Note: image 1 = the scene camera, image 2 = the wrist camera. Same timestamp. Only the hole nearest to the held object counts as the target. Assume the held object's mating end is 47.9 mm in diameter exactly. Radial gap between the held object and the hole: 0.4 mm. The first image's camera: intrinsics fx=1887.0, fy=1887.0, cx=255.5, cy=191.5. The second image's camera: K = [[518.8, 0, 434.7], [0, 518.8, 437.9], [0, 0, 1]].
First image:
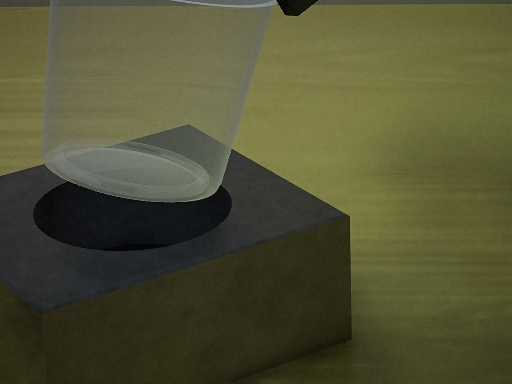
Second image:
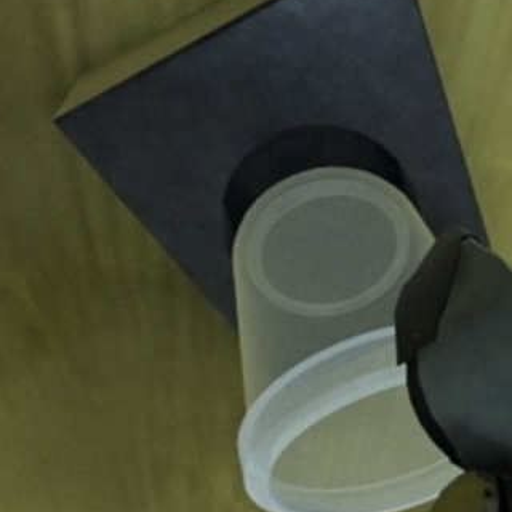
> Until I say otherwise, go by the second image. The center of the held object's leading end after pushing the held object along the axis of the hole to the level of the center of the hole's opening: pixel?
(325, 233)

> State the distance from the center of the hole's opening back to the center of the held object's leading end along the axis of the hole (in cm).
0.88 cm

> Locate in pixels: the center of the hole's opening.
(326, 233)

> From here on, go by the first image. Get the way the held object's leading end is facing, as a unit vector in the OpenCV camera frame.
[-0.19, 0.94, 0.28]

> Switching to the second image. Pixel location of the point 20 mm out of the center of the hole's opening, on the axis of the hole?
(338, 274)

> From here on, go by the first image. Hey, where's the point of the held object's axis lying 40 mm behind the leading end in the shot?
(158, 15)

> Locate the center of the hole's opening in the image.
(132, 207)

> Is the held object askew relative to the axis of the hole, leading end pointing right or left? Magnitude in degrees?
Left, 13°

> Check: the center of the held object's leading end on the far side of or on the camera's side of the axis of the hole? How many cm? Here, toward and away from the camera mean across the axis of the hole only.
Camera's side, 0.04 cm

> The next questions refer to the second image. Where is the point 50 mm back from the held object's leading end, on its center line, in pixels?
(391, 424)

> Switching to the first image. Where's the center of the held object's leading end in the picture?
(130, 175)

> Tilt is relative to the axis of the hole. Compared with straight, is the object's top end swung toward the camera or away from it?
The top end is swung away from the camera.

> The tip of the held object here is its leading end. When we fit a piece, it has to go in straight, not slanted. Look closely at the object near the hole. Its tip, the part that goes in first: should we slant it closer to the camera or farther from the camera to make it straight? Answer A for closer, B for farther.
B

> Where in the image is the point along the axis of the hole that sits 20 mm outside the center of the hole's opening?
(127, 131)

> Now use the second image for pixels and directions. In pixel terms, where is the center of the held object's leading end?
(329, 250)

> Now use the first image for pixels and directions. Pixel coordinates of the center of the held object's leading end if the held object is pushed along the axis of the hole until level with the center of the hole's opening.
(132, 207)
